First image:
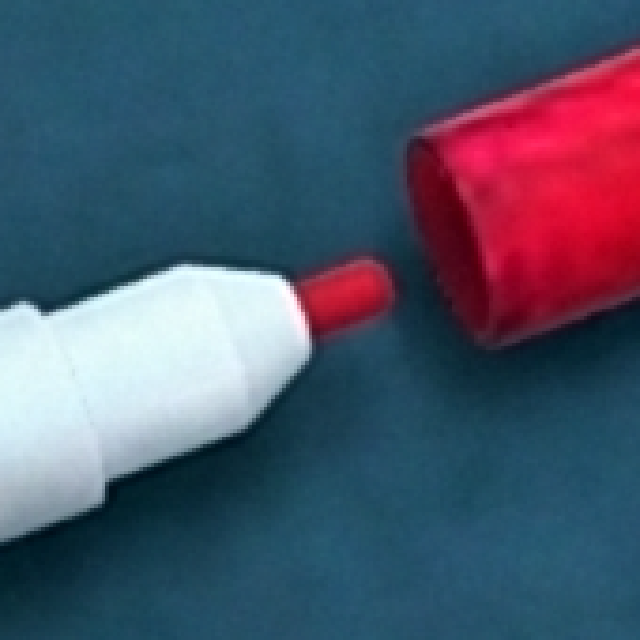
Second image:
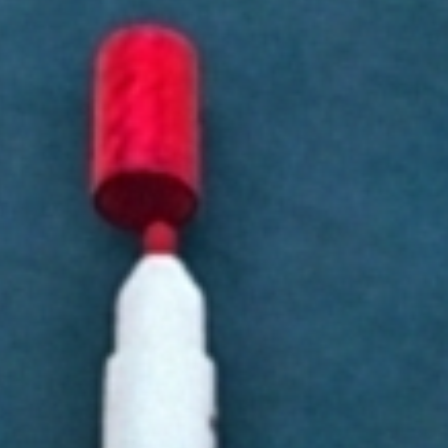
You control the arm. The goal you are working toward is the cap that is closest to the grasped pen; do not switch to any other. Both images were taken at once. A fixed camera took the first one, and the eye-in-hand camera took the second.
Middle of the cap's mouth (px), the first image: [449, 243]
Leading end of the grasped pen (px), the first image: [388, 281]
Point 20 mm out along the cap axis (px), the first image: [180, 343]
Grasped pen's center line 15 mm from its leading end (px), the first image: [185, 357]
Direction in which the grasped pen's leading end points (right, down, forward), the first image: [0.89, -0.32, 0.32]
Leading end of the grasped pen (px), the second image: [160, 227]
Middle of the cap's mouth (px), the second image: [145, 203]
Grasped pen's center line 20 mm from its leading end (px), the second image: [160, 343]
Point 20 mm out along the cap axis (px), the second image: [143, 315]
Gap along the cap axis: 5.5 mm
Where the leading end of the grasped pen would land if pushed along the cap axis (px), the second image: [160, 197]
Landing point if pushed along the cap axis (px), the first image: [462, 254]
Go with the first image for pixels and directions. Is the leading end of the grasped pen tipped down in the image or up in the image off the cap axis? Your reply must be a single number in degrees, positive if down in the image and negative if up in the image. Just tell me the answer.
0
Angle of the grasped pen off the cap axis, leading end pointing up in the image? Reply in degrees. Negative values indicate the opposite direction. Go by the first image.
0
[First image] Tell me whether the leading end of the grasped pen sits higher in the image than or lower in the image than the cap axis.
Lower
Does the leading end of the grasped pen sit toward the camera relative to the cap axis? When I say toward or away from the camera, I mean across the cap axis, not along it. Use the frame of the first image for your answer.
Yes
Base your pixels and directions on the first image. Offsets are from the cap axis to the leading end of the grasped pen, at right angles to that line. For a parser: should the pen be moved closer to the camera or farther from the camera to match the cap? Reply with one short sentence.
It should be moved farther from the camera.
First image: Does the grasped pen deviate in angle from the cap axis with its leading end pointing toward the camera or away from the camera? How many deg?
Away, 1 degree
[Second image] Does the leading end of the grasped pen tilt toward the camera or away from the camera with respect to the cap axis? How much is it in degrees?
Away, 1 degree
